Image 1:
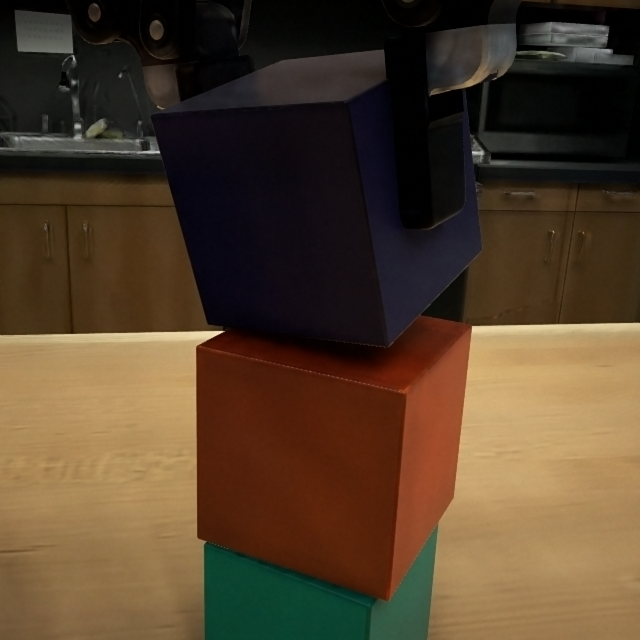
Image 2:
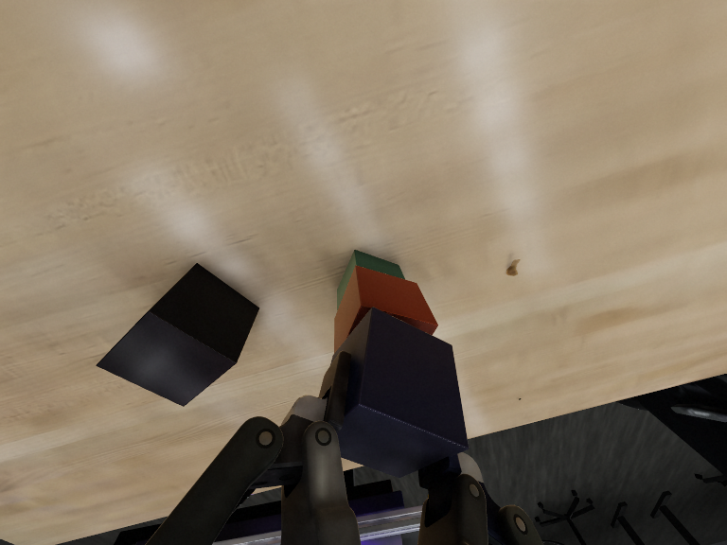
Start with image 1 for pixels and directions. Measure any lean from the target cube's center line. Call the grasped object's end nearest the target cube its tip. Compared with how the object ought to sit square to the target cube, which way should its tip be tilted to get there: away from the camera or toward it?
Toward it

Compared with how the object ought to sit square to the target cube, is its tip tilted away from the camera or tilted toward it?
Away from the camera

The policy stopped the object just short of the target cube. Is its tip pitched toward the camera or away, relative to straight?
Its tip is pitched away from the camera.

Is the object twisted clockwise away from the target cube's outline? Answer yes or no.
Yes

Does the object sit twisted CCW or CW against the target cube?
It sits twisted 8° CW.

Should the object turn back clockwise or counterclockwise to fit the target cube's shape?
counterclockwise

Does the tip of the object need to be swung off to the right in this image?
No.

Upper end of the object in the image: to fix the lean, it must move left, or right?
right

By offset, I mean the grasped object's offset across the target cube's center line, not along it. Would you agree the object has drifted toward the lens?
No

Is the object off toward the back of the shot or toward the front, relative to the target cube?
Toward the back

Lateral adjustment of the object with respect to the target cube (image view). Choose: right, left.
Left

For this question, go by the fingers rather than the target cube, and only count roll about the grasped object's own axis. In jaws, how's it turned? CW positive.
+2°

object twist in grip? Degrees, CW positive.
+2°

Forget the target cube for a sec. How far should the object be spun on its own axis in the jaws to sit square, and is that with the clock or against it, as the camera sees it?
2 degrees against the clock
